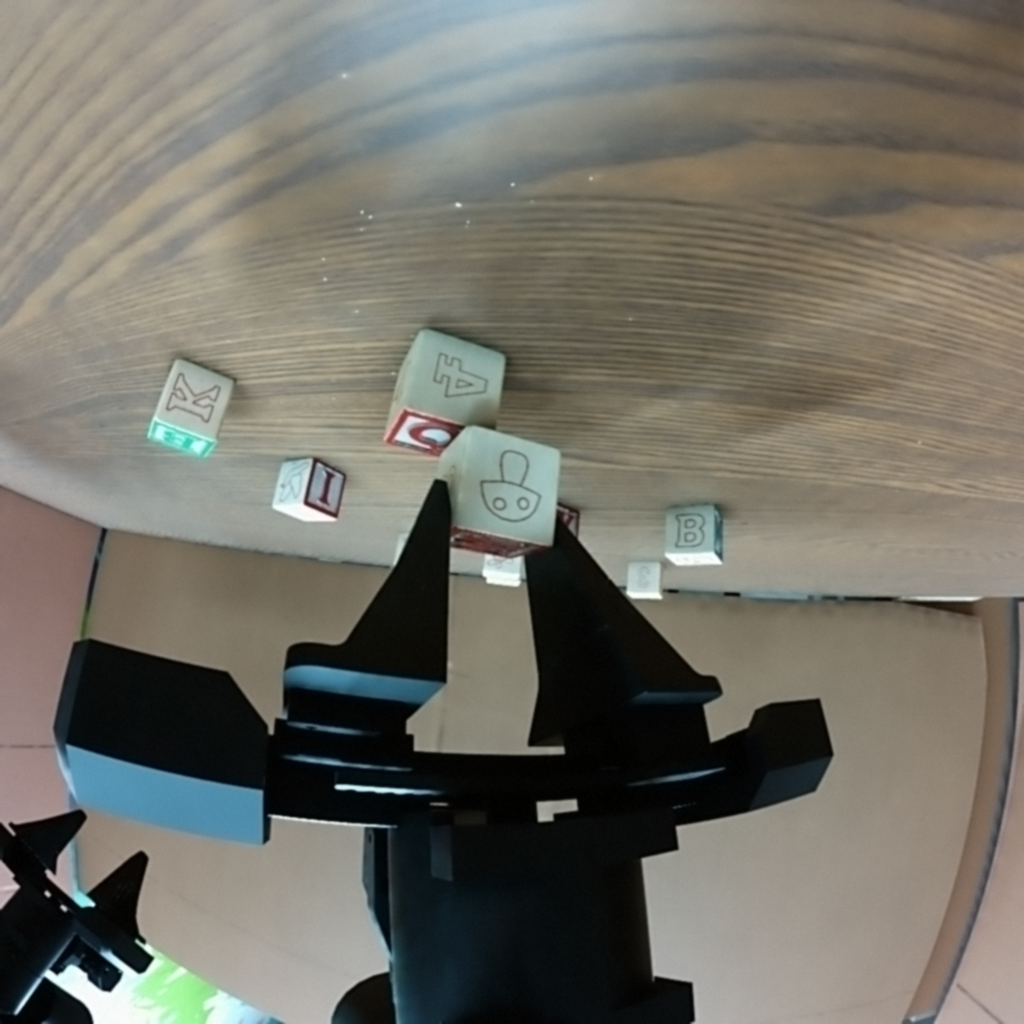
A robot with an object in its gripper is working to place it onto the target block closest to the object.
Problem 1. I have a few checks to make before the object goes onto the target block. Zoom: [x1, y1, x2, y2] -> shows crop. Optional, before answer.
[270, 250, 720, 700]
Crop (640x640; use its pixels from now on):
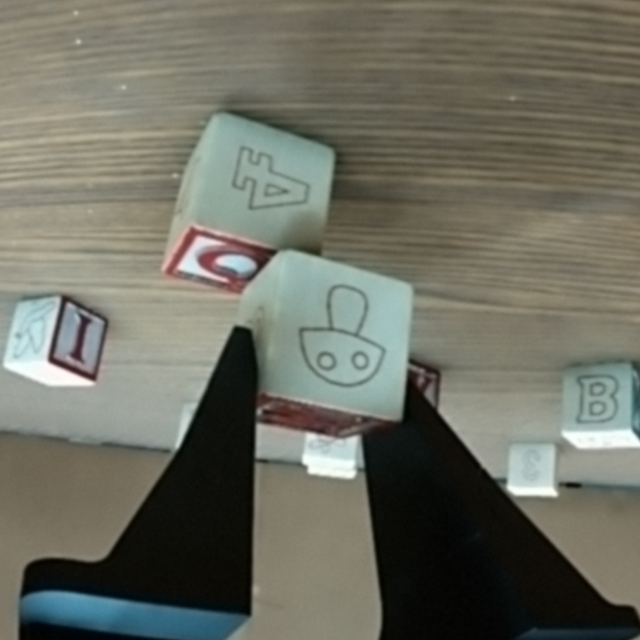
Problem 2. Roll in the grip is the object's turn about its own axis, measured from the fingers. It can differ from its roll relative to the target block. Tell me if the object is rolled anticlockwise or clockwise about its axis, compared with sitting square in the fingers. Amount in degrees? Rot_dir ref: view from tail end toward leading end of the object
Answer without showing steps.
0°
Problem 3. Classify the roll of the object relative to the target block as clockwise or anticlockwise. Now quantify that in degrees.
1° anticlockwise
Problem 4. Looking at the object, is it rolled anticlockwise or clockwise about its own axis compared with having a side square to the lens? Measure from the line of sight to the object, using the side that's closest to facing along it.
clockwise
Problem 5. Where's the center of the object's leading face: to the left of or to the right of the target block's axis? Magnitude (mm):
20 mm right
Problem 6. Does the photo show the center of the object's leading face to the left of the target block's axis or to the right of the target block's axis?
right
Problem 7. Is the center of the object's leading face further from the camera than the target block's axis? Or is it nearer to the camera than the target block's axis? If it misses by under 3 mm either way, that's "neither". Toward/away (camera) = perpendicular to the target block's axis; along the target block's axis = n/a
nearer
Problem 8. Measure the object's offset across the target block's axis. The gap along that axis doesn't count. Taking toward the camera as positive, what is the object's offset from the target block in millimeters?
5 mm
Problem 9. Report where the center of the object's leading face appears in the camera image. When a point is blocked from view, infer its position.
(324, 286)
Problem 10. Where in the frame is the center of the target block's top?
(236, 268)
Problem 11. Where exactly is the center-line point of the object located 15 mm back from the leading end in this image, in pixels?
(316, 351)
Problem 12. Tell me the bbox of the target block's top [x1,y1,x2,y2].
[159, 225, 323, 304]
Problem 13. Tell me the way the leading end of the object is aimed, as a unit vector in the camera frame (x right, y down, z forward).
[0.11, -0.96, 0.26]
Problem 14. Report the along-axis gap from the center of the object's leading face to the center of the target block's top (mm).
3
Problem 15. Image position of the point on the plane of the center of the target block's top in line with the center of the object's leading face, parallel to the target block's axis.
(326, 274)
